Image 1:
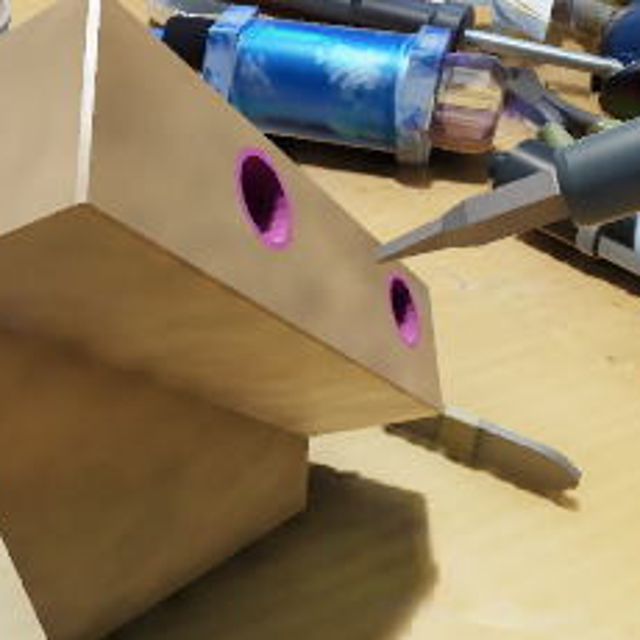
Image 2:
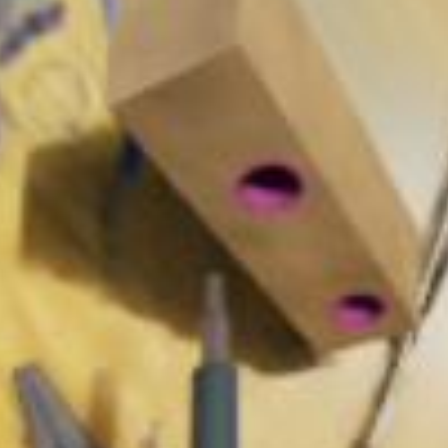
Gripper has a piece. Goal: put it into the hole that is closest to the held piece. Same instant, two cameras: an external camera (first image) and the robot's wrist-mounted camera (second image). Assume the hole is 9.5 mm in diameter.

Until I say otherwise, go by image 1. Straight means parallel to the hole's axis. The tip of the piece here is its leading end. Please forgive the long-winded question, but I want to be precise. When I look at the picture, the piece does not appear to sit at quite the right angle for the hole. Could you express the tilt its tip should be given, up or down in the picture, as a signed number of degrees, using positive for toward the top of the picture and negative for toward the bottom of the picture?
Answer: +2°
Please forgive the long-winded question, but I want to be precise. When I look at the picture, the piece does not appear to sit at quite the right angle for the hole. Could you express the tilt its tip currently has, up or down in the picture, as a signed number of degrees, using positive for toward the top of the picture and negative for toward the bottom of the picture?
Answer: -2°
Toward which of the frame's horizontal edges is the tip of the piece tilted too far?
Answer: Toward the bottom edge
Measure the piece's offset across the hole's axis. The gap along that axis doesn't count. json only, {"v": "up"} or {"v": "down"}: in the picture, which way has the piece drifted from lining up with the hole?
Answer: {"v": "down"}
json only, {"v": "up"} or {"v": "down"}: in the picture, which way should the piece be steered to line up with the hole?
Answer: {"v": "up"}
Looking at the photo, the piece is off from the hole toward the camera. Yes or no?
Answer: Yes
